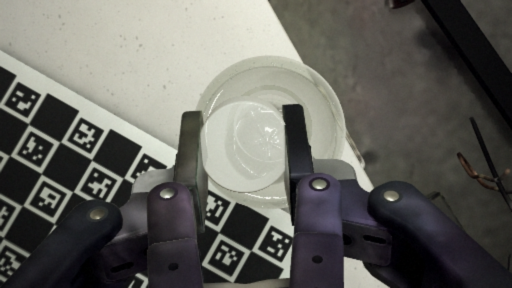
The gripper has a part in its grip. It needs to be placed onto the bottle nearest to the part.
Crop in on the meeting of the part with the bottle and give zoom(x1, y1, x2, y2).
zoom(160, 50, 380, 270)
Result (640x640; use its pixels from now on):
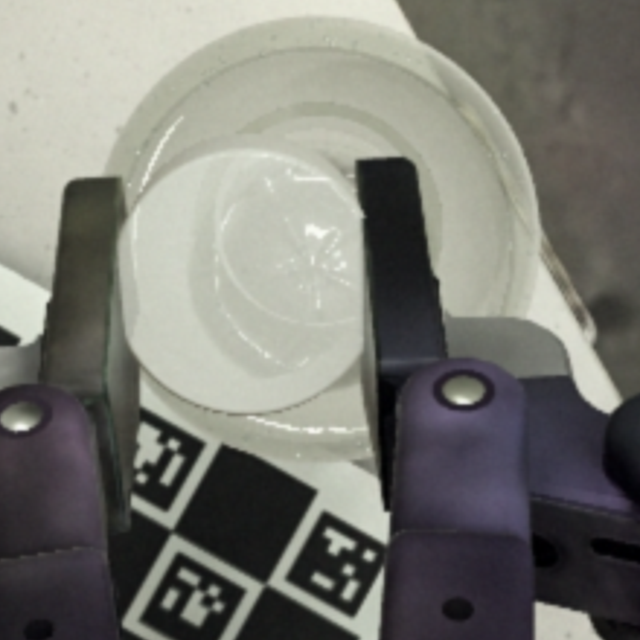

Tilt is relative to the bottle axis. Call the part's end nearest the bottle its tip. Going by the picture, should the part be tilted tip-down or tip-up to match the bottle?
tip-down

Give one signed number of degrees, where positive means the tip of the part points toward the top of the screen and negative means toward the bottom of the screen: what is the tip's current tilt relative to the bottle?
11.1

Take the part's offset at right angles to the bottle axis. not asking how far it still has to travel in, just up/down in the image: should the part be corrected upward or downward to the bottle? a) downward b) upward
b

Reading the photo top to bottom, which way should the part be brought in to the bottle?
Toward the top

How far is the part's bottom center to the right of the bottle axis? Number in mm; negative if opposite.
-8

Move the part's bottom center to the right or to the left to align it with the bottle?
right
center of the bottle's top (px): (318, 226)
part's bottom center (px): (248, 257)
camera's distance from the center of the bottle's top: 23.1 cm
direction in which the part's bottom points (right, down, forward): [-0.01, -0.18, 0.98]
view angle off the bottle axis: 2.5°

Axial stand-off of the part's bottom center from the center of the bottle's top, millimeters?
Hard to tell from nearly end-on: probably 18 to 42 mm. A look from the side would help.
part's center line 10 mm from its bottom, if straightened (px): (245, 255)
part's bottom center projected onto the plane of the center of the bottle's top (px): (254, 262)
